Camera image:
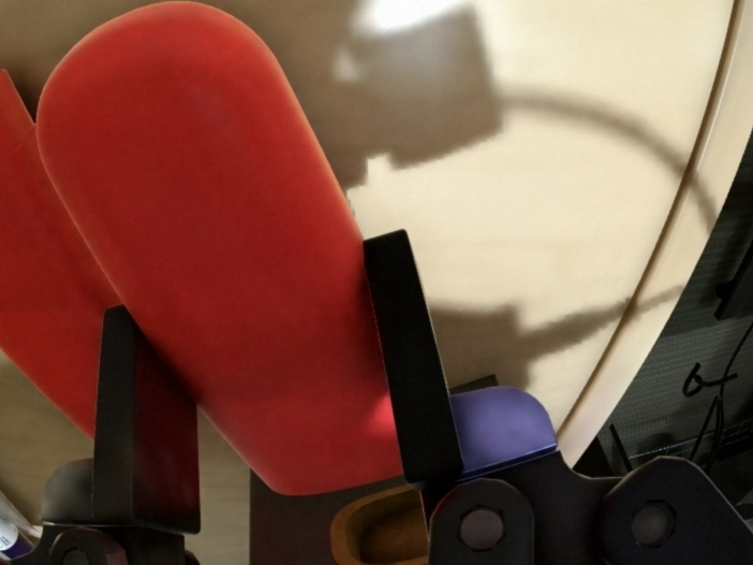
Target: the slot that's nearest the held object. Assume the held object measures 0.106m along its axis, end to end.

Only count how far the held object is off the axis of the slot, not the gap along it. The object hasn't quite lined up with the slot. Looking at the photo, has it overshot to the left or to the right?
It has overshot to the left.
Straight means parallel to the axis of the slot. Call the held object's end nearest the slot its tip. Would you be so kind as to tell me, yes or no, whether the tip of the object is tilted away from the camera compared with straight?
Yes
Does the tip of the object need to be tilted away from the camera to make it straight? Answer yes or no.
no
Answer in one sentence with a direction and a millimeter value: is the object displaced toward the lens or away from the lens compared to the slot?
It is displaced 12.9 mm away from the lens.
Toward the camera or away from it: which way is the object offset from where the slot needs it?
Away
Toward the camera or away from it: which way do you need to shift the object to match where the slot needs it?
Toward
